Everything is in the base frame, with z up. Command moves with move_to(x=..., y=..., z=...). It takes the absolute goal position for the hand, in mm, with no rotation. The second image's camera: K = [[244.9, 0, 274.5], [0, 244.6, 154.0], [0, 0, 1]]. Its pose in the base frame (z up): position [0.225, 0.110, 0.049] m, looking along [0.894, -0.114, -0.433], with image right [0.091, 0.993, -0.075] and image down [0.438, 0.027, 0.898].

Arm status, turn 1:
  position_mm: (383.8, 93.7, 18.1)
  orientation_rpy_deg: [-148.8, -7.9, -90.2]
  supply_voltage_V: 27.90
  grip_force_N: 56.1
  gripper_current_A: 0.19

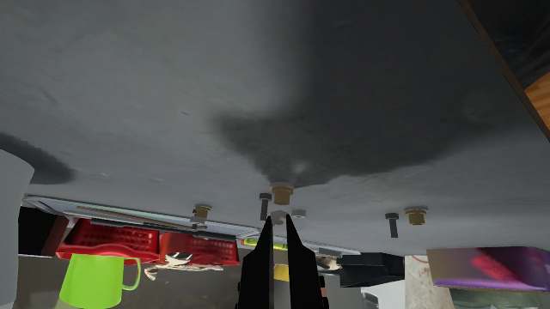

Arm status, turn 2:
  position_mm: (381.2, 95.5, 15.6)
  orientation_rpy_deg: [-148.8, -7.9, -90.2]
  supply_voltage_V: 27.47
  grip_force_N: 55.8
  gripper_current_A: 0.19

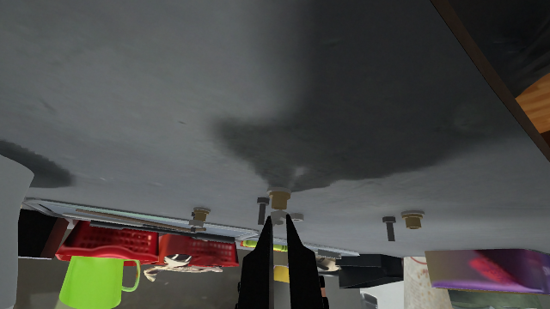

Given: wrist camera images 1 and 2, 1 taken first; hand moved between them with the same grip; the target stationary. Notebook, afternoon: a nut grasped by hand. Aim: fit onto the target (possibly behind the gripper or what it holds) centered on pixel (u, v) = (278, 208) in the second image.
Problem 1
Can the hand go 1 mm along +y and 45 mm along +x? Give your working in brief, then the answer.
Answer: Now at (381.2, 95.5, 15.6)
Move by (45.0, 1.0, 0.0)
x: 381.2 + 45.0 = 426.2
y: 95.5 + 1.0 = 96.5
z: 15.6 + 0.0 = 15.6
Final answer: move_to(x=426.2, y=96.5, z=15.6)
